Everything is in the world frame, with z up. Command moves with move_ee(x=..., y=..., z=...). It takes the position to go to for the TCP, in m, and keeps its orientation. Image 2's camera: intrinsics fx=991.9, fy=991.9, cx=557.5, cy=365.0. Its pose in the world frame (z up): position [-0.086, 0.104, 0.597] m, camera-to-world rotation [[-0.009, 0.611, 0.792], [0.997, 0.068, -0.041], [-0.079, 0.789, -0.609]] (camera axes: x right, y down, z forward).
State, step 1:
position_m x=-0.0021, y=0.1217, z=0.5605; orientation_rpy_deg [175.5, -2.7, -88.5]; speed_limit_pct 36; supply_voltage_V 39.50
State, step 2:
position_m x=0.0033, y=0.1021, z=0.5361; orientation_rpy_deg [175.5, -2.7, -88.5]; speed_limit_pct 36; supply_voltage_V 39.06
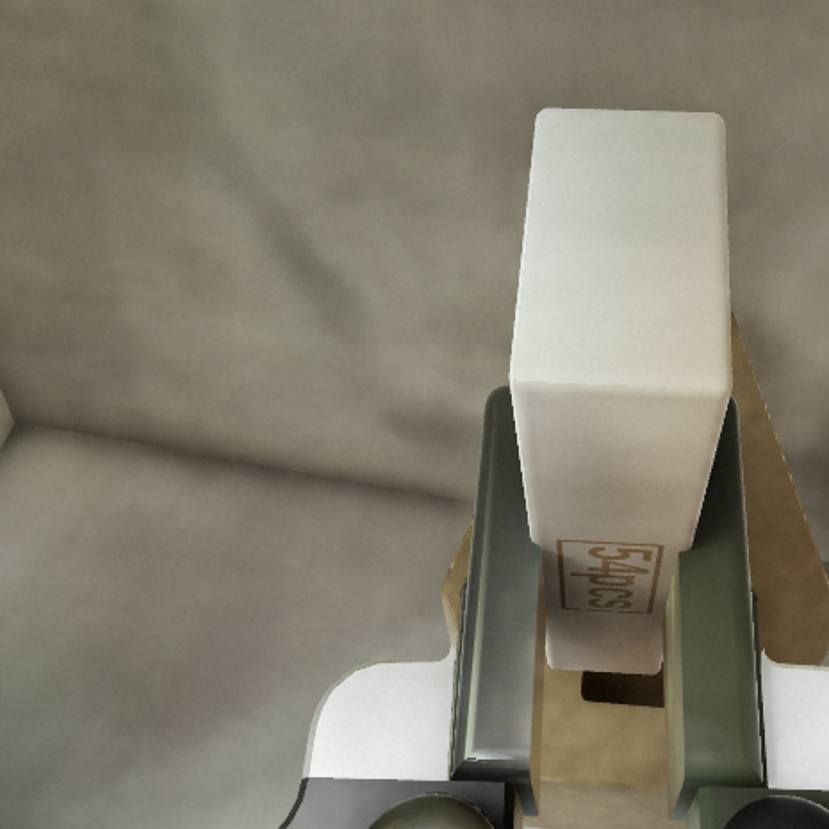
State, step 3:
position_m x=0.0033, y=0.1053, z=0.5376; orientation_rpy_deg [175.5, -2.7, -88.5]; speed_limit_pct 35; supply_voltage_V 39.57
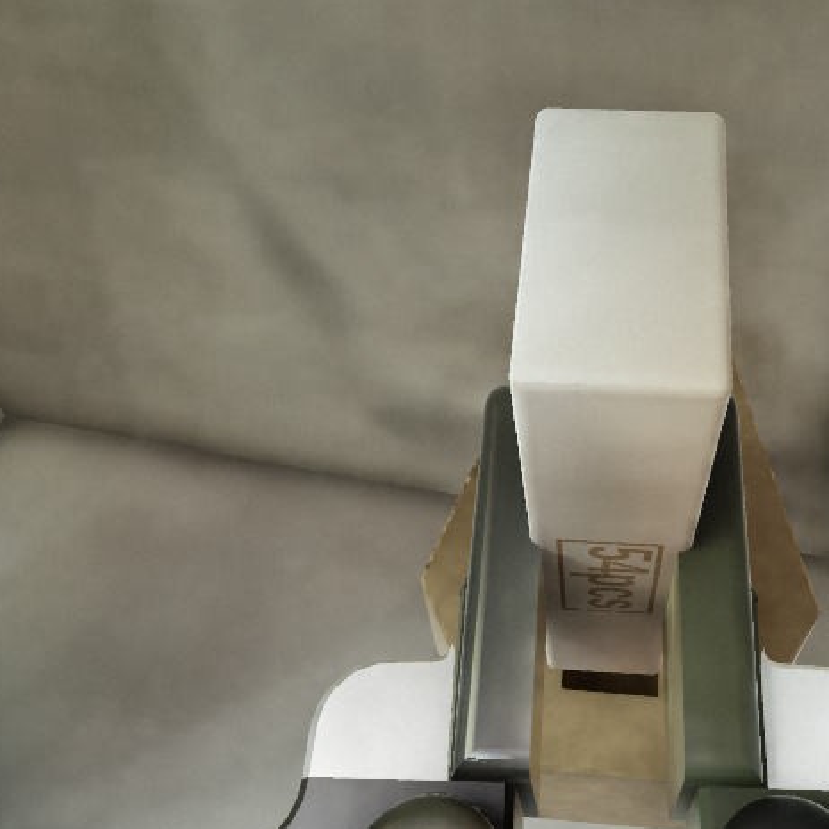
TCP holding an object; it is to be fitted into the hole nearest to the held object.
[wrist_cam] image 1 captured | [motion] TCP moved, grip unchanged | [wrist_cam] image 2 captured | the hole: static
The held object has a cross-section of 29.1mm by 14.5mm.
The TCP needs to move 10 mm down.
move_ee(x=0.0033, y=0.1053, z=0.5276)
